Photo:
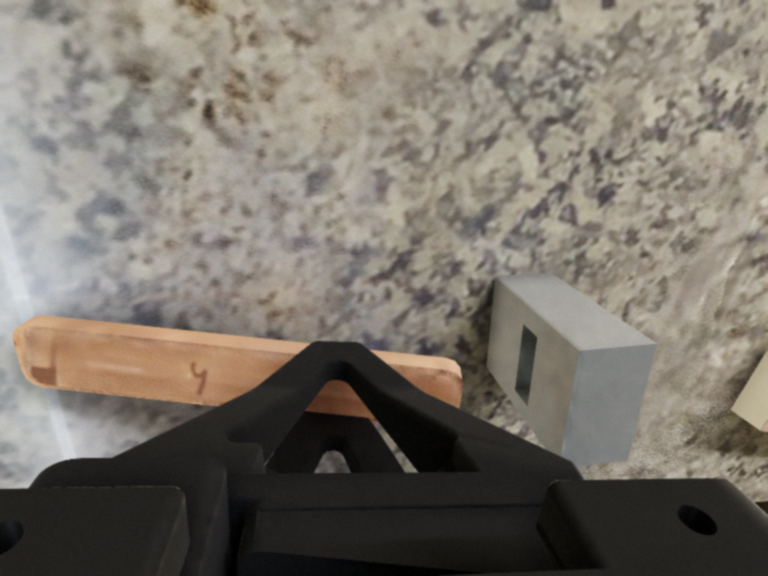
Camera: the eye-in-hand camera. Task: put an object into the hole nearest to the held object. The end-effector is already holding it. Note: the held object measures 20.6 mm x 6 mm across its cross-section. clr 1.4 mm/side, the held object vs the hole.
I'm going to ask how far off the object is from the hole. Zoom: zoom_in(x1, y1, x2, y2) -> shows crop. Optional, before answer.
zoom_in(140, 106, 610, 576)
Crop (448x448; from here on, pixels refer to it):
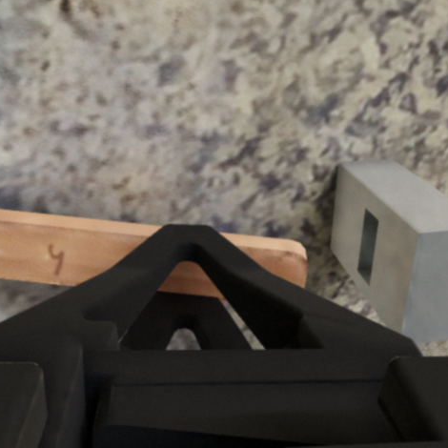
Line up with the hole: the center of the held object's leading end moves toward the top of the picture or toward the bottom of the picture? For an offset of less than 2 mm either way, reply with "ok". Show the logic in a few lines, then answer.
Leading end at [304, 276], hole at [367, 247]
Gap along the axis ≈ 22.5 mm
Pushed straight in, it lands at [375, 269]
Its miss has a component of 22.7 px toward the bottom of the picture
Scale that way ≈ 3.32 px/mm
Offset = 22.7 / 3.32 = 6.8 mm
Answer: up
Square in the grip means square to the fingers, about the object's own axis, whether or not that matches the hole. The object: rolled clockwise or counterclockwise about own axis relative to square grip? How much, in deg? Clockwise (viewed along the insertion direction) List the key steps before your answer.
Across its leading end, its midline runs from [299, 299] to [308, 252]
Square in the fingers, that would run from [299, 300] to [308, 252]
So it's rolled about 1° clockwise
Answer: 1 degree clockwise
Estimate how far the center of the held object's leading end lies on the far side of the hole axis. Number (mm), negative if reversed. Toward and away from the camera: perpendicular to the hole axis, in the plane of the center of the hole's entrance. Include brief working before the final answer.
Leading end at [304, 276], hole at [367, 247]
Gap along the axis ≈ 22.5 mm
Pushed straight in, it lands at [375, 269]
Its miss has a component of 4.0 px to the near side
Scale that way ≈ 1.45 px/mm
Offset = 4.0 / 1.45 = 2.8 mm
Answer: -2.8
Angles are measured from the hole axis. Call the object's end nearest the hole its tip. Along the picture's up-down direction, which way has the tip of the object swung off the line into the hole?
Downward
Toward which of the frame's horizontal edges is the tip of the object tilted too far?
Toward the bottom edge
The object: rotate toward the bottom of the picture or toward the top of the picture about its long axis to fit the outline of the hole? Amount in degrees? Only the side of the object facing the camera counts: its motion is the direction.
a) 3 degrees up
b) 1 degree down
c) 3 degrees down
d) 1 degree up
a
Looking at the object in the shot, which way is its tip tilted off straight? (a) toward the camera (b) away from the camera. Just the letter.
a
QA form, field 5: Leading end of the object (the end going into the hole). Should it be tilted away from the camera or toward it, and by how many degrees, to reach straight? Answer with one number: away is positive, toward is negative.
8°
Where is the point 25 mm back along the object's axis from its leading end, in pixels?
[220, 267]
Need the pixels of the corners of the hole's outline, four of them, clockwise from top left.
[365, 207], [378, 220], [369, 286], [357, 270]
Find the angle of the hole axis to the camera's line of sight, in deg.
65
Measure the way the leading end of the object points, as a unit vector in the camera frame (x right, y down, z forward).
[0.99, 0.10, -0.02]
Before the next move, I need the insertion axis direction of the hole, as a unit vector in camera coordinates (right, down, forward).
[0.99, -0.06, 0.16]
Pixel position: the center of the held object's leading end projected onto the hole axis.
[298, 253]
